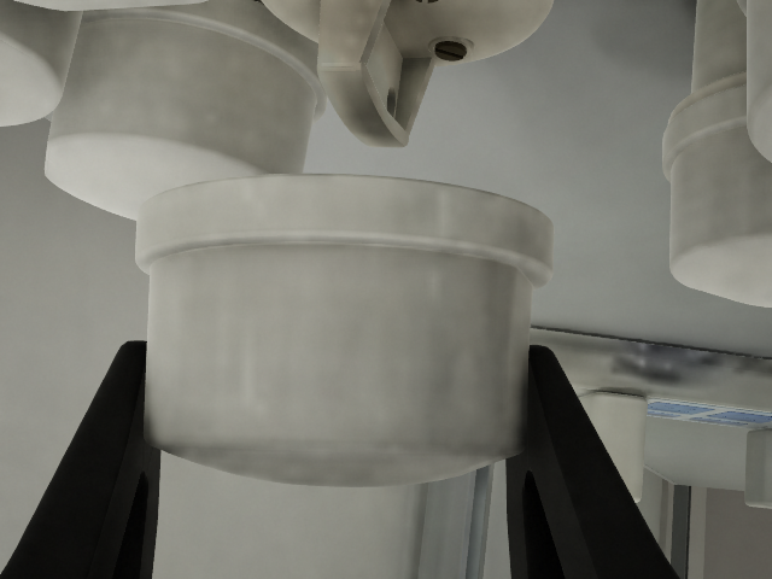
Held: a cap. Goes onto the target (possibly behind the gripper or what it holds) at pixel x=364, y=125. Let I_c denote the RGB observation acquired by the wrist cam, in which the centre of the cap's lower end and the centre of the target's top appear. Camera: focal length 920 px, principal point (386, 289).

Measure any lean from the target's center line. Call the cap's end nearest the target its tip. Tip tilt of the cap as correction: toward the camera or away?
As correction, the tip should be tilted 5° away from the camera.

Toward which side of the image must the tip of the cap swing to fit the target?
Right

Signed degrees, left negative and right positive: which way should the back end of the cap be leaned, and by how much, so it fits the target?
-6°

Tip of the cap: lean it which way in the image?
Right

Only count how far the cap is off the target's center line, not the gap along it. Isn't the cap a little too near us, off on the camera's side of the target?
Yes
